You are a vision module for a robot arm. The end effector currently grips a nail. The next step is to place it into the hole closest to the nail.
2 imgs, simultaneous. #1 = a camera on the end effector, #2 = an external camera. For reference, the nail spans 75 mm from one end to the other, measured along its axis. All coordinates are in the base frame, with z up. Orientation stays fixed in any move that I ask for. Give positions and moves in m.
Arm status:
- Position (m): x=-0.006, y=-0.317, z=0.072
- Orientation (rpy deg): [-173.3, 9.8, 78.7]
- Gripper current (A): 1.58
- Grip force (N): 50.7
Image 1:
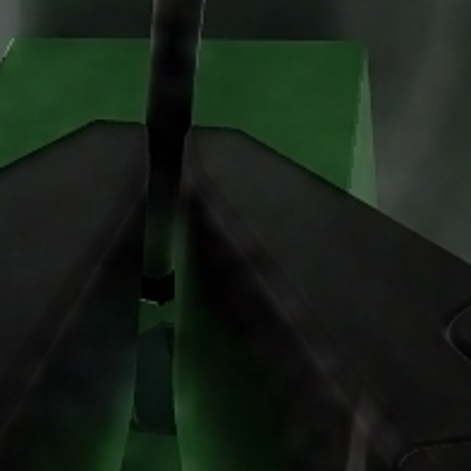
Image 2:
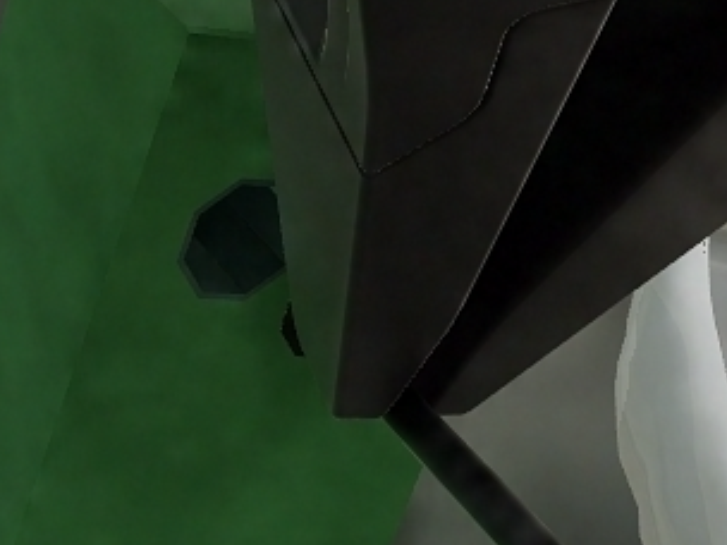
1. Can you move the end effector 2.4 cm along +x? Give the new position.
x=0.018, y=-0.317, z=0.072
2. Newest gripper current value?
1.58 A
